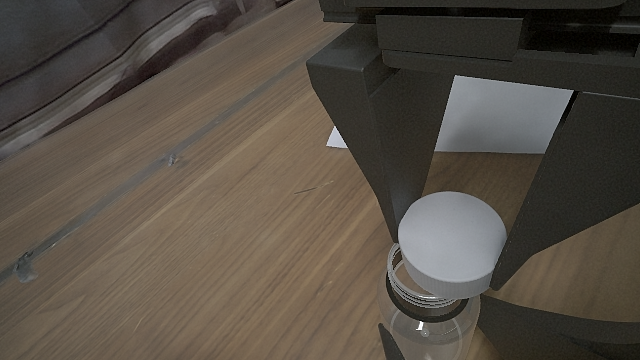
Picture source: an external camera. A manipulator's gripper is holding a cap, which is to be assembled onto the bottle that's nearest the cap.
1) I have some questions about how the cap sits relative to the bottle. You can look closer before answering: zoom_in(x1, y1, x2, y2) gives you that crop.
zoom_in(320, 120, 540, 340)
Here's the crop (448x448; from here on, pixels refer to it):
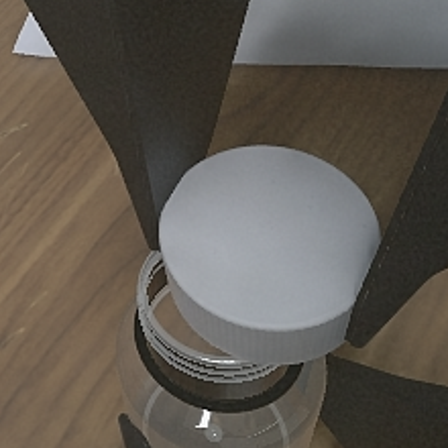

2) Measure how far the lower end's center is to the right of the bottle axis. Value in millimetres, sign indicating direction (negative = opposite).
8.8

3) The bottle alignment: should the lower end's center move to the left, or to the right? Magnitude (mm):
left, 8.8 mm

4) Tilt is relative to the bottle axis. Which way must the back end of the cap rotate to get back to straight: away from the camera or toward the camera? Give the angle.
Away from the camera, 8°

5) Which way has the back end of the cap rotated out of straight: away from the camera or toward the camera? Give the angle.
Toward the camera, 8°

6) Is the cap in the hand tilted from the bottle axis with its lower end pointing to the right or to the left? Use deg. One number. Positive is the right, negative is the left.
3

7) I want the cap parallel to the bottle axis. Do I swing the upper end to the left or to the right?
right

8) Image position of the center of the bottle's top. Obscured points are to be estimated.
(218, 288)

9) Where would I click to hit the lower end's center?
(266, 276)

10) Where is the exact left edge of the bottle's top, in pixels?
(137, 276)

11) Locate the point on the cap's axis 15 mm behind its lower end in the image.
(266, 240)

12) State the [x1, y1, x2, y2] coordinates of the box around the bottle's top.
[137, 224, 304, 365]

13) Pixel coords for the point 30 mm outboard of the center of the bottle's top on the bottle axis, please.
(220, 197)

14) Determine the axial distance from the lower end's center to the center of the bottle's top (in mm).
5.1 mm

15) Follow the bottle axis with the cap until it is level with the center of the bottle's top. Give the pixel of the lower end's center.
(264, 289)

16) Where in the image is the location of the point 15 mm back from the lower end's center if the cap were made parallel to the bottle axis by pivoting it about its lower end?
(271, 231)

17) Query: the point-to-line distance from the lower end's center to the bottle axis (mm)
8.9 mm
